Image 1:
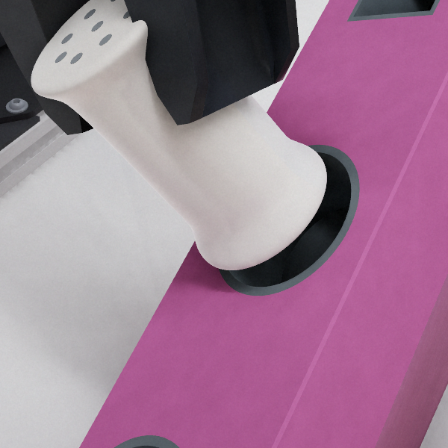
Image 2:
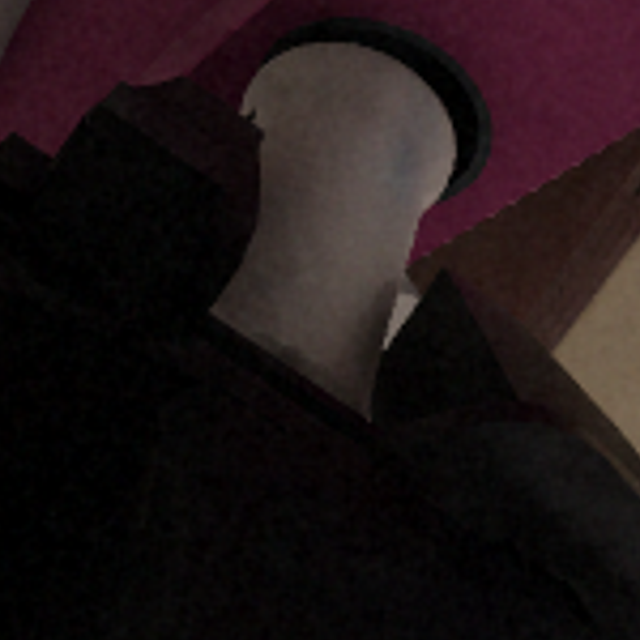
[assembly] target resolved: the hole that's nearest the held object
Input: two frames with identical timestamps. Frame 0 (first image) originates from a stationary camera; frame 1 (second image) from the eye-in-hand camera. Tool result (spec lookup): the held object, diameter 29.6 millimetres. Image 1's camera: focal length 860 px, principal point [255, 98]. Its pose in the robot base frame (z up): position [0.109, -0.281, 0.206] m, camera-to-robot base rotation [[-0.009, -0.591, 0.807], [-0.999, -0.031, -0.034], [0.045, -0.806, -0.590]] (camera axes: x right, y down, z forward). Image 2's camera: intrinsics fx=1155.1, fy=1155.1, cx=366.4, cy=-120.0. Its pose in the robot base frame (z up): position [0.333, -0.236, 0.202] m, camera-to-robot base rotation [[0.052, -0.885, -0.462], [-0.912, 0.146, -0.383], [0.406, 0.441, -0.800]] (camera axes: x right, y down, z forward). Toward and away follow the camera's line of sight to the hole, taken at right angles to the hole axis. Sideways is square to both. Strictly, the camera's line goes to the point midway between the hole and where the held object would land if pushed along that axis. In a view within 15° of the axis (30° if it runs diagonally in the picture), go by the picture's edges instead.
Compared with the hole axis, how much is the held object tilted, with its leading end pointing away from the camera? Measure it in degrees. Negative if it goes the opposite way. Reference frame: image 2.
5.7
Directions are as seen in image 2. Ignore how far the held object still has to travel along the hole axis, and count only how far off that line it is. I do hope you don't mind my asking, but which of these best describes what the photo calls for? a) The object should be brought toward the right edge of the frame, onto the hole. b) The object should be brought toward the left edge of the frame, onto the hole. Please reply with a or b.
a
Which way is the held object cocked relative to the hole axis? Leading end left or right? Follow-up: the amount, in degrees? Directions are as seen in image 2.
Left, 0.9°
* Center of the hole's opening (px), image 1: [284, 216]
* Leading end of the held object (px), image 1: [263, 208]
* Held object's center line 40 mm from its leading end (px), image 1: [132, 64]
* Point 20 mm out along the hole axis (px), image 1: [221, 158]
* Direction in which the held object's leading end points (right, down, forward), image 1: [0.57, 0.67, 0.47]
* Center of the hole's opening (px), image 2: [371, 117]
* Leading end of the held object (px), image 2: [348, 132]
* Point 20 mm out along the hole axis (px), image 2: [328, 224]
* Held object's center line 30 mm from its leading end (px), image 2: [284, 294]
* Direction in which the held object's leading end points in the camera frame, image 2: [0.22, -0.42, 0.88]
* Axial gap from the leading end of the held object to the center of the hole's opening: 0.4 cm
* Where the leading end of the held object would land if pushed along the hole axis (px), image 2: [356, 111]
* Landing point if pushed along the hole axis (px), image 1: [276, 219]
